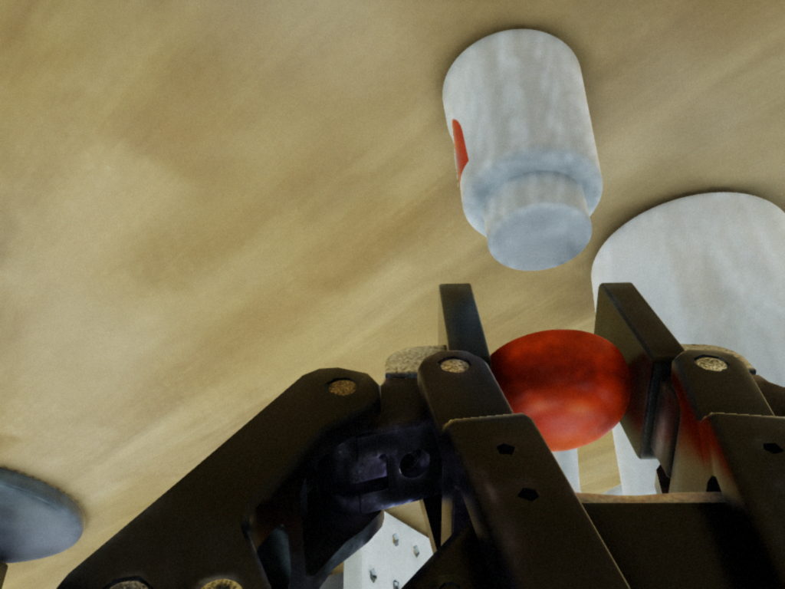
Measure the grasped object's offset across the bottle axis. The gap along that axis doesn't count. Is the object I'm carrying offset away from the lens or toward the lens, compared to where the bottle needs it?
It's offset away from the lens.
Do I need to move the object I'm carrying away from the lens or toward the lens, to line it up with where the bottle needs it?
I need to move it toward the lens.
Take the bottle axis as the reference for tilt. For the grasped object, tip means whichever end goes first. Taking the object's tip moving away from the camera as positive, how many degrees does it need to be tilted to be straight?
-8.8°
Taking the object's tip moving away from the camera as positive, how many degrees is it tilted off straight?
8.8°
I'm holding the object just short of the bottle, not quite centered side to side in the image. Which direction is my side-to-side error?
Leftward.
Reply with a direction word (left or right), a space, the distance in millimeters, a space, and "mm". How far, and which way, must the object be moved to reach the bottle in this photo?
right 2.9 mm
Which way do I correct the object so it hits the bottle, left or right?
right
